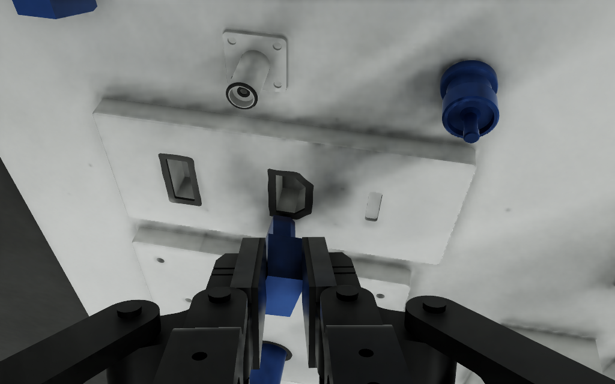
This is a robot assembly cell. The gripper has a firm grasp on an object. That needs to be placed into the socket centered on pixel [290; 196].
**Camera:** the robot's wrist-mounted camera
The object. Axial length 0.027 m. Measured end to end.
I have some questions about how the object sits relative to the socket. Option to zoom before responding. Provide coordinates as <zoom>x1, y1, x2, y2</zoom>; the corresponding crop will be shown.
<zoom>200, 130, 410, 340</zoom>
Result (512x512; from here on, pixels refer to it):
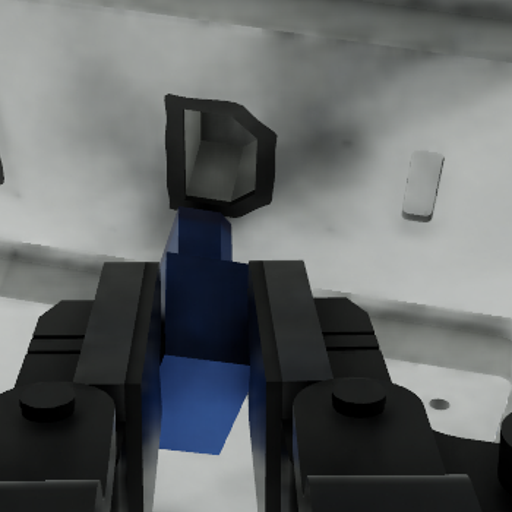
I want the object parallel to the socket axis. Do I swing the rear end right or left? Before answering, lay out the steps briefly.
Leading end at [193, 248]
20 mm back along its center line: [193, 365]
If it were straight, that would be at [162, 366]
The difference has a component of 29.2 px right
At about 7.59 px/mm, that's 29.2 / 7.59 = 3.8 mm
Its rear end leans asin(3.8 / 20) = 11° that way, so its leading end points left
Answer: Left
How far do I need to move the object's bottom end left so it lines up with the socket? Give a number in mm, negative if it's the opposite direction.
-0.5
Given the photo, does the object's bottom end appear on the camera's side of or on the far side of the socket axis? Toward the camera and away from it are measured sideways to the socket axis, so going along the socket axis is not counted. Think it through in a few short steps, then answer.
Leading end at [193, 248], socket at [219, 162]
Gap along the axis ≈ 3.4 mm
Pushed straight in, it lands at [198, 230]
Its miss has a component of 71.2 px away from the camera
Scale that way ≈ 4.53 px/mm
Offset = 71.2 / 4.53 = 15.7 mm
Answer: Far side
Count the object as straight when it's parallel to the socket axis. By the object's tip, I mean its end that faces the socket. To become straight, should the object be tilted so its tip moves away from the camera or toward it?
It should be tilted so its tip moves toward the camera.
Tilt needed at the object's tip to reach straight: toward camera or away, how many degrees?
Toward, 4°
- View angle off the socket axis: 49°
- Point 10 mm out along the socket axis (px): [205, 218]
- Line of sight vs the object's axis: 50°
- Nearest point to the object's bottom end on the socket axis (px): [214, 180]
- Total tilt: 12°
